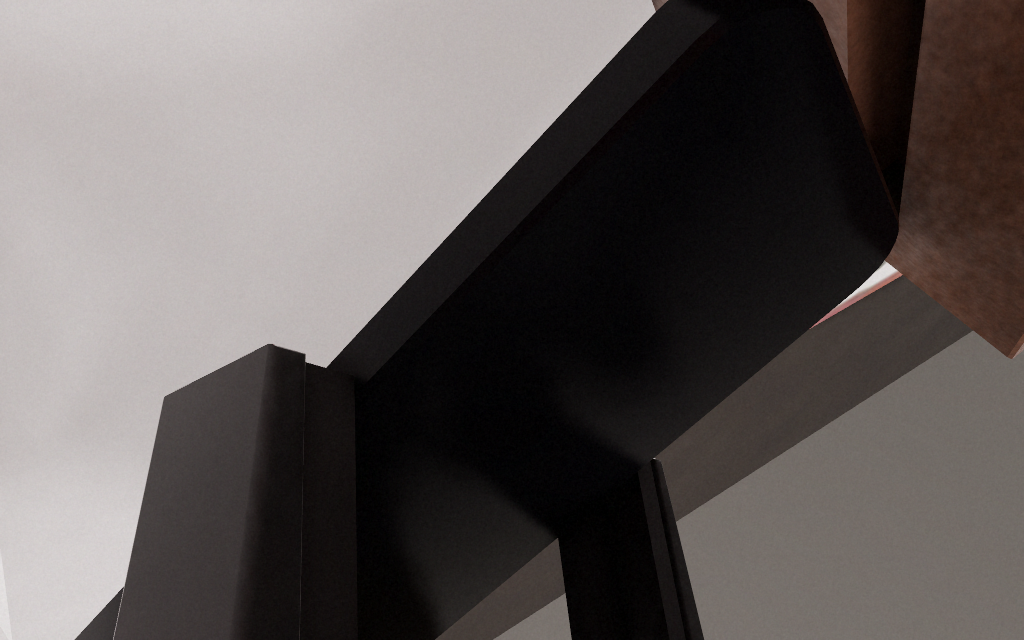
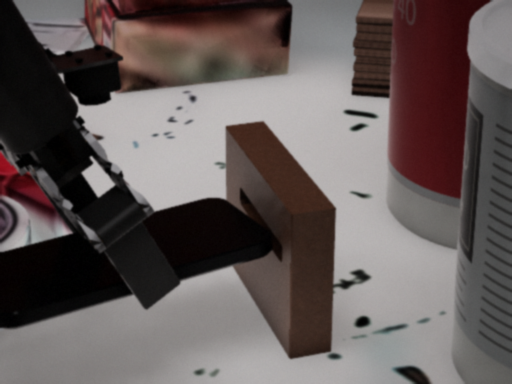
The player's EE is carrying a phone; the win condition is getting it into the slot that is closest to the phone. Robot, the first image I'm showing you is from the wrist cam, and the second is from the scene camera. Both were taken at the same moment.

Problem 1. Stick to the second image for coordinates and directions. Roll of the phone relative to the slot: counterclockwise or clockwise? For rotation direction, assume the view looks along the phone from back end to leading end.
counterclockwise
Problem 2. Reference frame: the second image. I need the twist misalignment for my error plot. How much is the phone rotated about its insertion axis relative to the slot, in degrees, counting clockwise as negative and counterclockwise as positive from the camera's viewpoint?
5°
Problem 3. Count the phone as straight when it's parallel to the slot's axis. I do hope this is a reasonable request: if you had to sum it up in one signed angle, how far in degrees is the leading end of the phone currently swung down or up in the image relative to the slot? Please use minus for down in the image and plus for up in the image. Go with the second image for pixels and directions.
+6°
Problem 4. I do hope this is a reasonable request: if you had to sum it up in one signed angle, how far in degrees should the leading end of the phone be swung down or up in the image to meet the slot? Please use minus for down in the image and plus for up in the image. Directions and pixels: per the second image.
-6°
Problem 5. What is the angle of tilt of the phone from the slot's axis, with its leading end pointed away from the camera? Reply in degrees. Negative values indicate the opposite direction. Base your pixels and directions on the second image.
7
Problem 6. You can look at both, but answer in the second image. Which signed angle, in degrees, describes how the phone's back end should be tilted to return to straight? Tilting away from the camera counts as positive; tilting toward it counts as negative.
+7°
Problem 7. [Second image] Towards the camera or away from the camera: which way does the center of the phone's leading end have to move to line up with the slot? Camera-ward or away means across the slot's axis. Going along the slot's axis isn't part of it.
towards
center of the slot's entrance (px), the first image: [878, 98]
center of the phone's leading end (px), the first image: [850, 125]
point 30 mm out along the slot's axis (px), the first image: [714, 239]
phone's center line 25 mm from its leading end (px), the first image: [713, 249]
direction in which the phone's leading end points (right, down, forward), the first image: [0.69, -0.67, -0.28]
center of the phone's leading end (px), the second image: [249, 222]
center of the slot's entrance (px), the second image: [260, 223]
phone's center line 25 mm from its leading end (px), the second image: [209, 233]
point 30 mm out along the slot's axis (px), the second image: [209, 231]
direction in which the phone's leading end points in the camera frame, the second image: [0.89, -0.24, 0.39]
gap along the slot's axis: 6.1 mm
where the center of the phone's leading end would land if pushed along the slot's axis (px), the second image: [259, 220]
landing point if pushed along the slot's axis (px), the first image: [885, 95]
